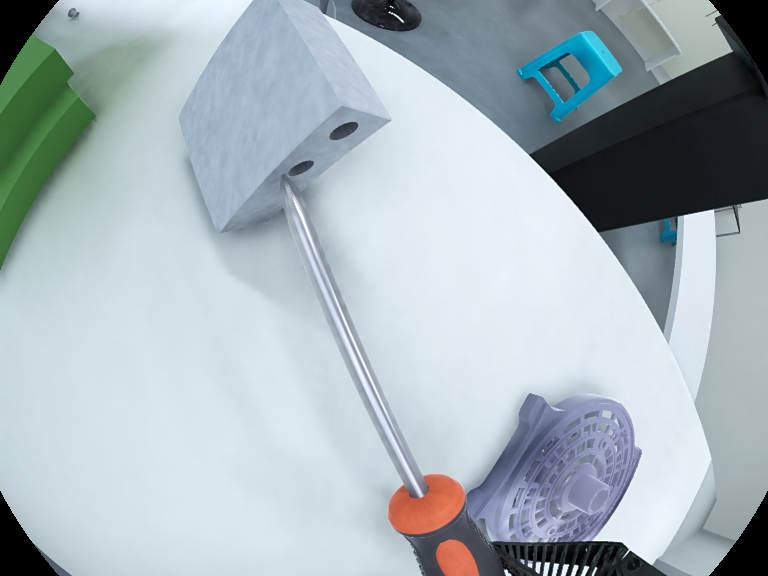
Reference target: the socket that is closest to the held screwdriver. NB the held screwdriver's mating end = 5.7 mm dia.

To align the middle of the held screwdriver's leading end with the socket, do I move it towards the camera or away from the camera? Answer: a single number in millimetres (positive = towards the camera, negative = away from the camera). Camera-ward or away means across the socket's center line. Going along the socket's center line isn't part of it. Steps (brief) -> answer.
Leading end at [283, 175], socket at [301, 168]
Gap along the axis ≈ 0.7 mm
Pushed straight in, it lands at [282, 173]
Its miss has a component of 4.0 px towards the camera
Scale that way ≈ 1.42 px/mm
Offset = 4.0 / 1.42 = 2.8 mm
So: -2.8
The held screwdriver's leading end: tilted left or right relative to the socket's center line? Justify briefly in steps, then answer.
Leading end at [283, 175]
50 mm back along its center line: [357, 363]
If it were straight, that would be at [371, 351]
The difference has a component of 17.2 px left
At about 4.07 px/mm, that's 17.2 / 4.07 = 4.2 mm
Its tail end leans asin(4.2 / 50) = 5° that way, so its leading end points right
So: Right
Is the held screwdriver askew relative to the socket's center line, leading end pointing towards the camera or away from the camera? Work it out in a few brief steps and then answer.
If it were straight, the held screwdriver would be seen about 68° from end-on
It's seen about 63° from end-on
Its tail end leans 68 - 63 = 5° towards the camera, so its leading end points away from the camera
So: Away
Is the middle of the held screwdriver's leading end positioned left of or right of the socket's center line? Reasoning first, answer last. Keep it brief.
Leading end at [283, 175], socket at [301, 168]
Gap along the axis ≈ 0.7 mm
Pushed straight in, it lands at [282, 173]
Its miss has a component of 19.1 px left
Scale that way ≈ 3.87 px/mm
Offset = 19.1 / 3.87 = 4.9 mm
So: Left
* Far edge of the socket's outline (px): [302, 173]
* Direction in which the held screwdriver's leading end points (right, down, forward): [-0.38, -0.92, -0.01]
